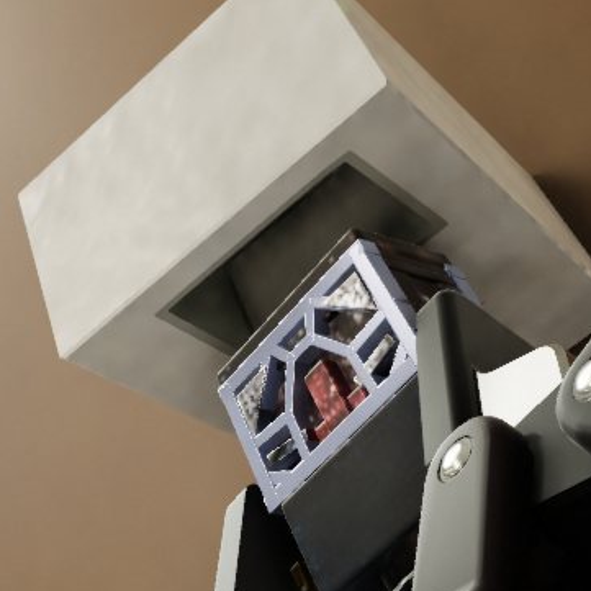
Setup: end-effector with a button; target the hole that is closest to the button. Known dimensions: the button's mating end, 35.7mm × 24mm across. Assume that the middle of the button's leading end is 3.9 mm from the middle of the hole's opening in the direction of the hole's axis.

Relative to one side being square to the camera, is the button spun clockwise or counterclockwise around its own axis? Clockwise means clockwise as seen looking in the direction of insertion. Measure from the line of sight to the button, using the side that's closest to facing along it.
counterclockwise

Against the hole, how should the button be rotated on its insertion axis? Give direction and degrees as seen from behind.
Clockwise 11°

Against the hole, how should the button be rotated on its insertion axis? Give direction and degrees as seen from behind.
Clockwise 11°

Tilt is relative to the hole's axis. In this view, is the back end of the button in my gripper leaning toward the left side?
No

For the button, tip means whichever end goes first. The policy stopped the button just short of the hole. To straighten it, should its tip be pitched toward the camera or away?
Its tip should be pitched away from the camera.

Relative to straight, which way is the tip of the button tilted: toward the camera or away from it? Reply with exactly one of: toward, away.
toward

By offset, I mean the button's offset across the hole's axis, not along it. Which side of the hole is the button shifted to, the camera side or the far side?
The far side, 7.9 mm.

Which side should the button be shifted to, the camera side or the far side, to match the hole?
The camera side, 7.9 mm.

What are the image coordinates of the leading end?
(328, 313)

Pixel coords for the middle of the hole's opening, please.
(303, 268)

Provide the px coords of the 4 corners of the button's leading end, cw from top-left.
(354, 219), (445, 252), (306, 393), (211, 375)

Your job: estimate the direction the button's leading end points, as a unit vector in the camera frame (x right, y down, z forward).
[-0.38, -0.69, 0.61]

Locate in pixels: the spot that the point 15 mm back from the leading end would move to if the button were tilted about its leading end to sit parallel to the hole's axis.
(364, 387)

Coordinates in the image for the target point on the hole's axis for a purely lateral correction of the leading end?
(312, 286)

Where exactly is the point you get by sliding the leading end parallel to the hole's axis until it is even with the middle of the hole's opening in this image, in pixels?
(319, 295)
